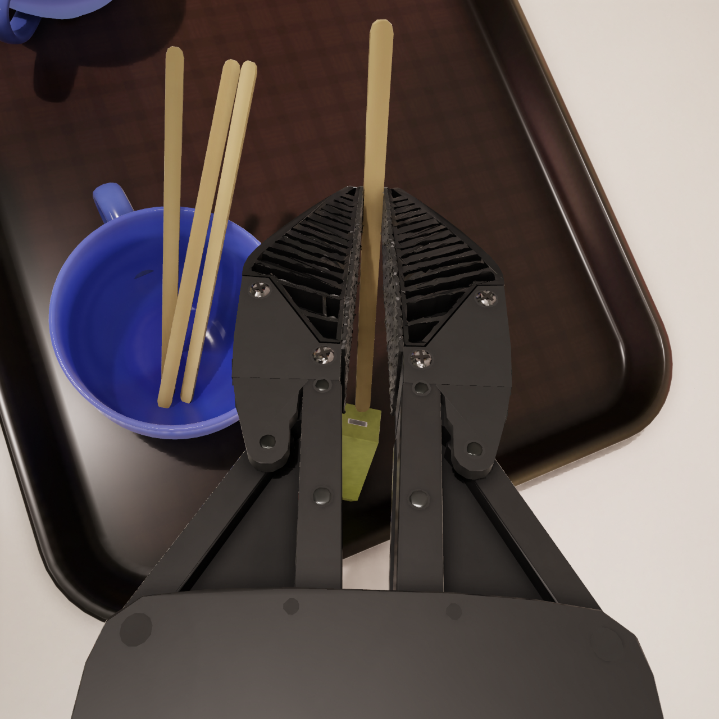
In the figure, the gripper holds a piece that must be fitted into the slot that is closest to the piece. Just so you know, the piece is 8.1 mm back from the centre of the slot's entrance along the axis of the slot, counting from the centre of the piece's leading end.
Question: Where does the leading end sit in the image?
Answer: [362, 410]

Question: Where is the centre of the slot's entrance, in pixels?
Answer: [357, 422]

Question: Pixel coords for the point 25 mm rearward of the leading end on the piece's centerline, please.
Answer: [364, 364]

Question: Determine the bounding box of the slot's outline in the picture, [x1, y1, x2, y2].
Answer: [349, 418, 366, 426]

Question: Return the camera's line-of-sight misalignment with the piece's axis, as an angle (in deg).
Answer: 42

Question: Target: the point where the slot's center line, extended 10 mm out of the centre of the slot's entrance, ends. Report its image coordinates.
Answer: [362, 406]

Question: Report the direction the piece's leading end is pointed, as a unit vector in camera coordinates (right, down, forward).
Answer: [-0.03, 0.73, 0.68]

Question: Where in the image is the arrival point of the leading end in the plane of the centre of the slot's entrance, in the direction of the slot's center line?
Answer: [358, 423]

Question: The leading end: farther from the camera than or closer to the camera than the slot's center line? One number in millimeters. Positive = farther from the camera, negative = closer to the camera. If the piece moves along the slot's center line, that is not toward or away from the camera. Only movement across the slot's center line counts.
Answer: -0.3

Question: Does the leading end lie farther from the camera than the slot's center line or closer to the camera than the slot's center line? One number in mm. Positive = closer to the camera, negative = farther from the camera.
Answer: +0.3

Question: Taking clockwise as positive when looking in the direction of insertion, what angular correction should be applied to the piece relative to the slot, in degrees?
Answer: 14°

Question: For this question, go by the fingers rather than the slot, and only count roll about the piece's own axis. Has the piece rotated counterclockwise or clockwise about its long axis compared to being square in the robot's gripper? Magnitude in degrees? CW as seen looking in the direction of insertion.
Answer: 10° counterclockwise

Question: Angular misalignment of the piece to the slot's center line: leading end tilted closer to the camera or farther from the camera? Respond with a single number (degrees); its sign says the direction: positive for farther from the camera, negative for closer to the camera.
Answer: 0

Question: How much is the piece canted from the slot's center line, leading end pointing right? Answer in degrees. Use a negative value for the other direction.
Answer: +10

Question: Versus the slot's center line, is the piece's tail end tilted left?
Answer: yes
